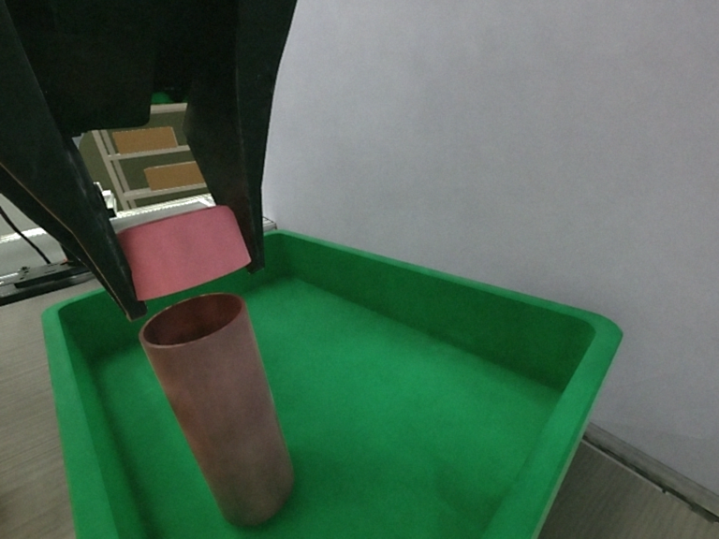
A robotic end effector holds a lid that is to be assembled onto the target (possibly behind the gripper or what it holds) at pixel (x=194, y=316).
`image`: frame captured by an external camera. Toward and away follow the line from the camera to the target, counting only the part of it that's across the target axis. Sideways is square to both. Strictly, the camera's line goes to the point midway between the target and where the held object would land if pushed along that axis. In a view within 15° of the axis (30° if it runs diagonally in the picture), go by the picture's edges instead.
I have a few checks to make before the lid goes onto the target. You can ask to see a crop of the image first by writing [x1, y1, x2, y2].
[70, 150, 310, 390]
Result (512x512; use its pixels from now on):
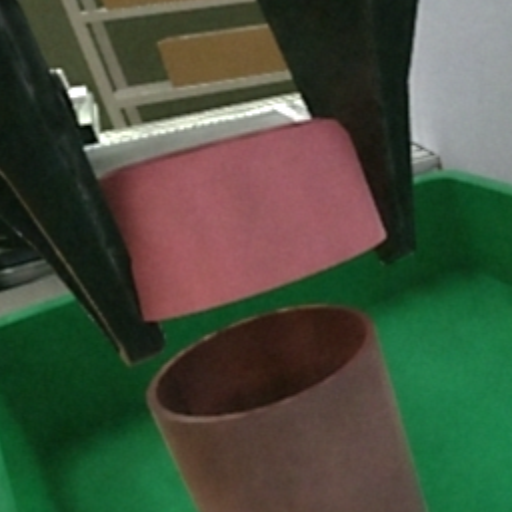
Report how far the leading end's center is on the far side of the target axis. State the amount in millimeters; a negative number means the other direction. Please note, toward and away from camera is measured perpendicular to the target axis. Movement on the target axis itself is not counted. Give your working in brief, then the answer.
Leading end at [270, 272], target at [266, 355]
Gap along the axis ≈ 16.0 mm
Pushed straight on, it lands at [295, 344]
Its miss has a component of 1.3 px further from the camera
Scale that way ≈ 2.2 px/mm
Offset = 1.3 / 2.2 = 0.6 mm
So: 0.6
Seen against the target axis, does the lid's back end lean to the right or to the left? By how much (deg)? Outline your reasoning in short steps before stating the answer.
Leading end at [270, 272]
20 mm back along its center line: [228, 172]
If it were straight, that would be at [235, 173]
The difference has a component of 5.6 px to the left
At about 6.14 px/mm, that's 5.6 / 6.14 = 0.9 mm
Its back end leans asin(0.9 / 20) = 3° that way, so its leading end points to the right
So: 3 degrees left
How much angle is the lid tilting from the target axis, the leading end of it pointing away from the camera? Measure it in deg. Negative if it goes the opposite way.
-14
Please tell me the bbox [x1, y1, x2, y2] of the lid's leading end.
[139, 233, 385, 321]
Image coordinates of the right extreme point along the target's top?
[372, 319]
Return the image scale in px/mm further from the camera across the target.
2.2
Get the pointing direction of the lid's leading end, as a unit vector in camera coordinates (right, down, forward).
[0.27, 0.94, 0.23]
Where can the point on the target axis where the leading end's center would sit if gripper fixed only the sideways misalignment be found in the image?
[239, 283]
